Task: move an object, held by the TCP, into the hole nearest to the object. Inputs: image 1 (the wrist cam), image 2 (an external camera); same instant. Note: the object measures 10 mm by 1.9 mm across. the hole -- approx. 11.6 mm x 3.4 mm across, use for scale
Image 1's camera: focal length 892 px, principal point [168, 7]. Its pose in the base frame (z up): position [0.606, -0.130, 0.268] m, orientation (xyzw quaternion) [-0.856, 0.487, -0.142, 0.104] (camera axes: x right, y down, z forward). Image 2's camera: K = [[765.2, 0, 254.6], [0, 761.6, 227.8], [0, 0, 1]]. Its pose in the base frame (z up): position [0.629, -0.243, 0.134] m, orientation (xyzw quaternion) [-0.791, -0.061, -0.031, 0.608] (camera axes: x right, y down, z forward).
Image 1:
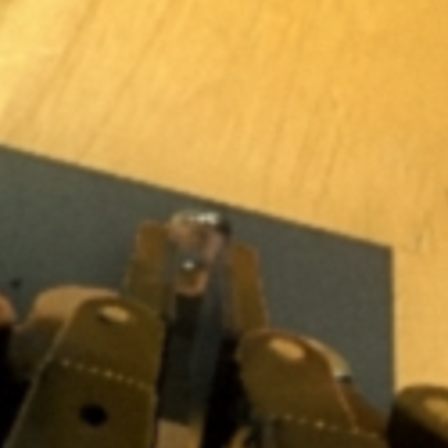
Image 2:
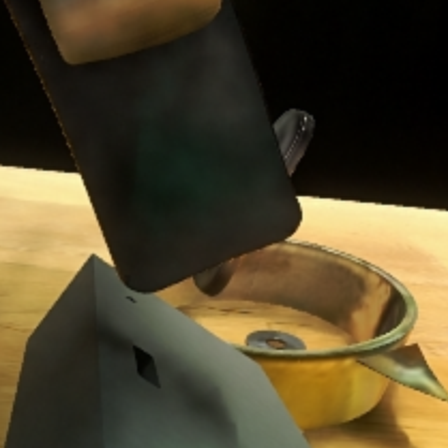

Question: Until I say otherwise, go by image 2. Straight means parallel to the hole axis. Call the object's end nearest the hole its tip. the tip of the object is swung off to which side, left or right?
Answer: right
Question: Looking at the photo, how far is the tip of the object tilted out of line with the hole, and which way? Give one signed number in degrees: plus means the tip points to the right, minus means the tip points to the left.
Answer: 7°
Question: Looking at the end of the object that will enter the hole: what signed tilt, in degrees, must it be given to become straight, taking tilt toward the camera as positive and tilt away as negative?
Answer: 3°
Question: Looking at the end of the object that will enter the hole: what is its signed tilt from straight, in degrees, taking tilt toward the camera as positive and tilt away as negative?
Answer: -3°
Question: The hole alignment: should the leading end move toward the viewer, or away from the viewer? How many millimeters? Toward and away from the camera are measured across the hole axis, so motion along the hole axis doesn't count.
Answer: 0 mm
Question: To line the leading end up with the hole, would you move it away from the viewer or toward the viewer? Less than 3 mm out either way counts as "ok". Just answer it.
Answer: ok
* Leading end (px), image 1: [180, 289]
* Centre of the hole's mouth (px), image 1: [168, 324]
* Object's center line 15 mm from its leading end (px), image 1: [194, 248]
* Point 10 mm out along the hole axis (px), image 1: [178, 294]
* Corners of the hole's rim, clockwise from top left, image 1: [141, 309], [199, 324], [196, 340], [137, 324]
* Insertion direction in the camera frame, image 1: [-0.17, 0.77, 0.62]
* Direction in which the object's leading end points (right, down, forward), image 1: [-0.15, 0.68, 0.72]
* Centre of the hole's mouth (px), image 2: [146, 365]
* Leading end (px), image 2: [201, 289]
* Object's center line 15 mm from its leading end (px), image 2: [259, 187]
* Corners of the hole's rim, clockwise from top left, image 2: [132, 343], [153, 356], [161, 390], [138, 375]
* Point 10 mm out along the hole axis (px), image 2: [193, 303]
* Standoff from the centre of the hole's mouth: 12 mm
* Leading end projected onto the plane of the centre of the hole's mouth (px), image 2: [144, 364]
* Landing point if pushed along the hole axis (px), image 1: [169, 326]
